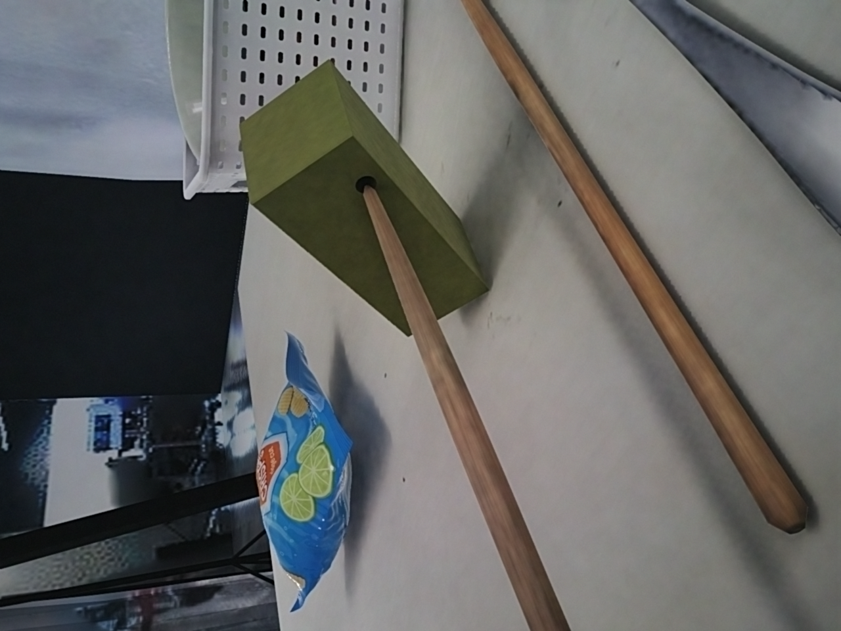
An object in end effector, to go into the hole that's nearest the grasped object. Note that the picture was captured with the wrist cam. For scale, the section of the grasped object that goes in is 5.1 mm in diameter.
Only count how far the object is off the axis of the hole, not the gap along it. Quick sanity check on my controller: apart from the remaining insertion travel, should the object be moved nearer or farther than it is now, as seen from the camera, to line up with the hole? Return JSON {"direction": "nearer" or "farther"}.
{"direction": "nearer"}
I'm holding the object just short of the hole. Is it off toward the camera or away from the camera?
It's off away from the camera.
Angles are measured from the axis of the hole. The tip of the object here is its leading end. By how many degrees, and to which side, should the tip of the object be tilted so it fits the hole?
4° to the right
